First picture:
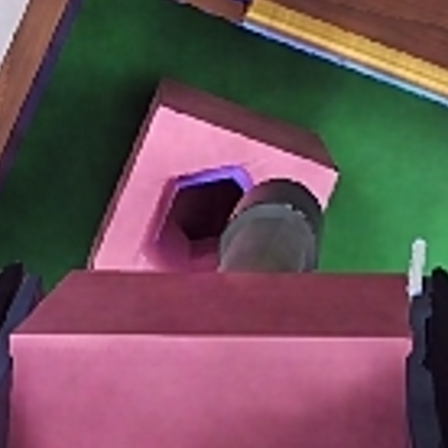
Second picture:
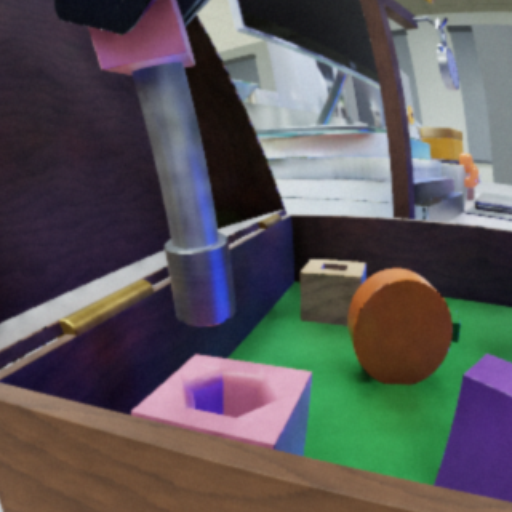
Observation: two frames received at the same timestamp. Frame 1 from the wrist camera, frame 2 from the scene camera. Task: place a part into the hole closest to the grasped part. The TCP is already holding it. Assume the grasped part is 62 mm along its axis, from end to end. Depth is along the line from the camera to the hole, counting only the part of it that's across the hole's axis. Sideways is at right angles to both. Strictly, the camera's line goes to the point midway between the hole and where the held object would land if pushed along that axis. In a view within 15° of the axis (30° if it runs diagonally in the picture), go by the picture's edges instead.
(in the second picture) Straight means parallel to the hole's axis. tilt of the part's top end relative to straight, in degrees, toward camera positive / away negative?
+9°
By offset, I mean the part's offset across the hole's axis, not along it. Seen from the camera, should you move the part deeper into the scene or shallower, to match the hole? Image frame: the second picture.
Shallower
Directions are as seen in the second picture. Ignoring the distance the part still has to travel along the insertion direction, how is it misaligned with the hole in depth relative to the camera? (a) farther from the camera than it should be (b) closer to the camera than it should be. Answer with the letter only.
a
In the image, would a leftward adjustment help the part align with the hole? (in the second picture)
No
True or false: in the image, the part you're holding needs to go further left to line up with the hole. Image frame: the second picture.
False
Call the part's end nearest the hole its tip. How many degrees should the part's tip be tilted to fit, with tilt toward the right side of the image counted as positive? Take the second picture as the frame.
-3°
